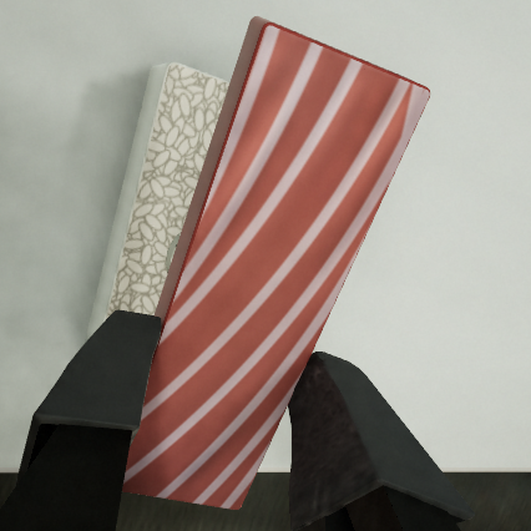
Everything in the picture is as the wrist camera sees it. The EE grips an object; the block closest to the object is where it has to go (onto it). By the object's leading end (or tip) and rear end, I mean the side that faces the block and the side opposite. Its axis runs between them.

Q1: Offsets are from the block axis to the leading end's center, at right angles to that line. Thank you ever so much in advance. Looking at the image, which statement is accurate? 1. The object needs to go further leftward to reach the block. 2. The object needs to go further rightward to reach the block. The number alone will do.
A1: 2

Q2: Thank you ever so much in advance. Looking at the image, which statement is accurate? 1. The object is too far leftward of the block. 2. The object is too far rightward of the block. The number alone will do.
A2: 1

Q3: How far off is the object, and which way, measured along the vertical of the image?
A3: 3.6 mm toward the top

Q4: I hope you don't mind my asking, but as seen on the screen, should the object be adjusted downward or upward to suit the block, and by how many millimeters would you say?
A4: Downward, 3.6 mm

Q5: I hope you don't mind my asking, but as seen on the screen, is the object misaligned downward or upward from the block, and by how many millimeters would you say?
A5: Upward, 3.6 mm

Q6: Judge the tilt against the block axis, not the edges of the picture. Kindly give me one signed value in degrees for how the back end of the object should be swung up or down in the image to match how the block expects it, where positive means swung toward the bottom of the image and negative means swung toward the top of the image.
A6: -10°

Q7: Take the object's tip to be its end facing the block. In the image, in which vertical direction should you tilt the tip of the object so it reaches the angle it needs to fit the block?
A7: Down

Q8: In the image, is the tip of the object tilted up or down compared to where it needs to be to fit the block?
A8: up

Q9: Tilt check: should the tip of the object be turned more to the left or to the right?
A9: left

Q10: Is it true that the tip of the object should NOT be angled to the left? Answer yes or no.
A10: no
